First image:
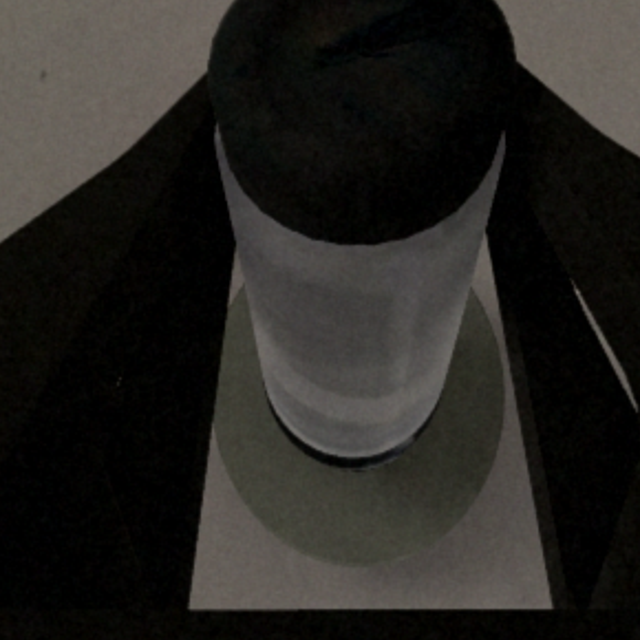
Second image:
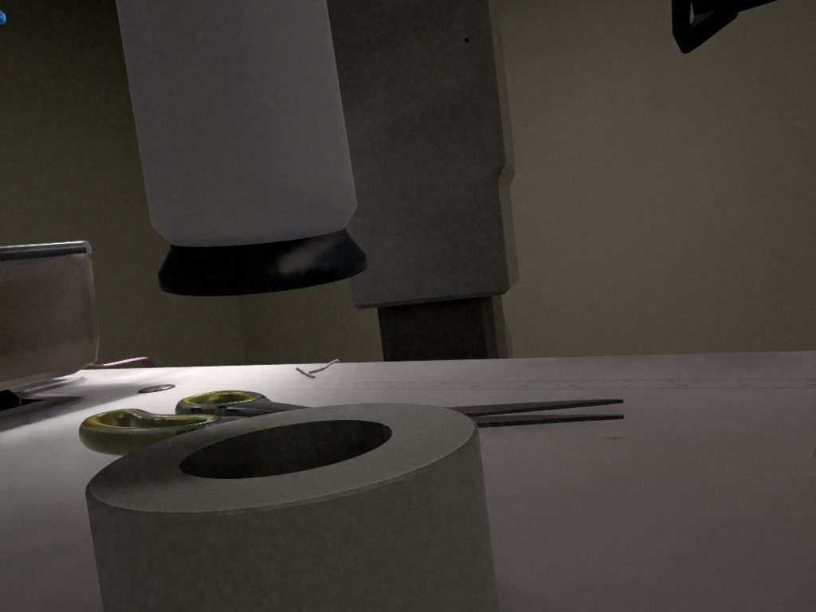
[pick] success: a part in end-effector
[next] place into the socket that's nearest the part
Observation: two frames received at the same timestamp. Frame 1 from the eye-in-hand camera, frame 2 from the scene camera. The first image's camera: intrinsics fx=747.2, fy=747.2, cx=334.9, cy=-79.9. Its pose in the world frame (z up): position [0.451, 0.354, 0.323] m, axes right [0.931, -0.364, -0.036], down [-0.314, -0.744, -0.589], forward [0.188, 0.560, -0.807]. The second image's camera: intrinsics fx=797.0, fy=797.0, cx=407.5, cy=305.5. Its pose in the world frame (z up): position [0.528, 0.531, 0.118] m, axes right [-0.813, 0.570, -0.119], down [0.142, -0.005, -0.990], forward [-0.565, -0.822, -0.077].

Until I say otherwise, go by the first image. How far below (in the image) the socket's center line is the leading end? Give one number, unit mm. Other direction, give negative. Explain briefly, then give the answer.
Leading end at (353, 360), socket at (356, 374)
Gap along the axis ≈ 37.2 mm
Pushed straight in, it lands at (355, 375)
Its miss has a component of 1.5 px down in the image
Scale that way ≈ 4.16 px/mm
Offset = 1.5 / 4.16 = 0.4 mm
=> 0.4

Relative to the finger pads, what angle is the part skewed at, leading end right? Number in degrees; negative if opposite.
1

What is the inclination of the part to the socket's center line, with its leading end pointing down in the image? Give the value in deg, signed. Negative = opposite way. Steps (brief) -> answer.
Leading end at (353, 360)
50 mm back along its center line: (345, 289)
If it were straight, that would be at (349, 330)
The difference has a component of 41.2 px up in the image
At about 5.89 px/mm, that's 41.2 / 5.89 = 7.0 mm
Its back end leans asin(7.0 / 50) = 8° that way, so its leading end points down in the image
=> 8

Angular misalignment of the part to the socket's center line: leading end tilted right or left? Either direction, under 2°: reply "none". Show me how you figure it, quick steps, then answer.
Leading end at (353, 360)
50 mm back along its center line: (345, 289)
If it were straight, that would be at (349, 330)
The difference has a component of 3.9 px left
At about 5.28 px/mm, that's 3.9 / 5.28 = 0.7 mm
Its back end leans asin(0.7 / 50) = 1° that way, so its leading end points right
=> none
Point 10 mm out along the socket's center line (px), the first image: (355, 370)
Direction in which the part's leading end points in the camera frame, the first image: [0.05, 0.70, 0.72]
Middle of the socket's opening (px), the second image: (288, 446)
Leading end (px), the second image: (265, 275)
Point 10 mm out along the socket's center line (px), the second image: (282, 400)
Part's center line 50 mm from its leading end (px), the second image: (238, 29)
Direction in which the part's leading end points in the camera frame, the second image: [0.07, 0.98, 0.21]
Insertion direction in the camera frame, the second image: [0.12, 0.99, 0.08]
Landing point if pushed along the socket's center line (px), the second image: (288, 445)
